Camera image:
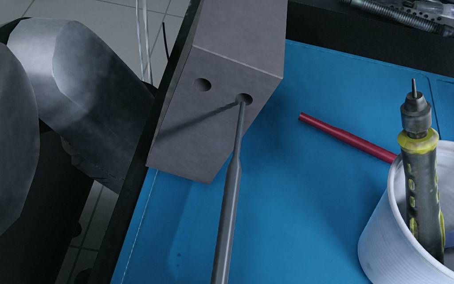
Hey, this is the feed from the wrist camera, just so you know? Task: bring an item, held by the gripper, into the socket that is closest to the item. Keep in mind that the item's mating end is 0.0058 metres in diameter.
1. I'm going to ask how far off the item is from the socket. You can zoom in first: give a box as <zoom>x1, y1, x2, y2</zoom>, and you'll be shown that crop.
<zoom>190, 80, 290, 180</zoom>
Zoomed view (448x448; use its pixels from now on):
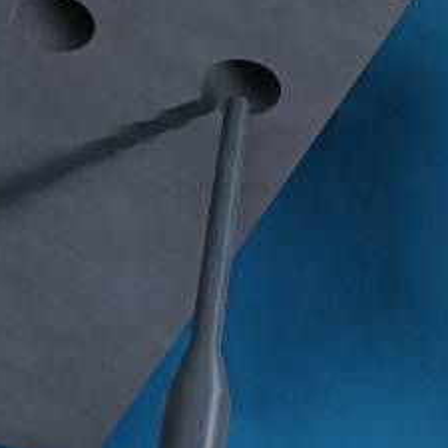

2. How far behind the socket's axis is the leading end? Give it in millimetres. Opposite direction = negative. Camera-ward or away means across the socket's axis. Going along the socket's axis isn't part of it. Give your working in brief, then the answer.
Leading end at [237, 104], socket at [240, 88]
Gap along the axis ≈ 1.9 mm
Pushed straight in, it lands at [239, 89]
Its miss has a component of 1.6 px away from the viewer
Scale that way ≈ 7.0 px/mm
Offset = 1.6 / 7.0 = 0.2 mm
Answer: 0.2

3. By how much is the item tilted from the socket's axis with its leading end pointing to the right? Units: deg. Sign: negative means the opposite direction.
0

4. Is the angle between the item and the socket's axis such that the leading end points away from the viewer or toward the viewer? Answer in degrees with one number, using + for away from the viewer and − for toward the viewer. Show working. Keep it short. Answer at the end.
If it were straight, the item would be seen about 47° from end-on
It's seen about 52° from end-on
Its rear end leans 52 - 47 = 5° away from the viewer, so its leading end points toward the viewer
Answer: -5

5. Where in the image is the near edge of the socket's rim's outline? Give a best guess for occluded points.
[244, 59]

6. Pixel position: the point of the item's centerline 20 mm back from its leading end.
[214, 274]

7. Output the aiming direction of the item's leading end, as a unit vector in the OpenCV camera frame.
[0.13, -0.83, 0.54]
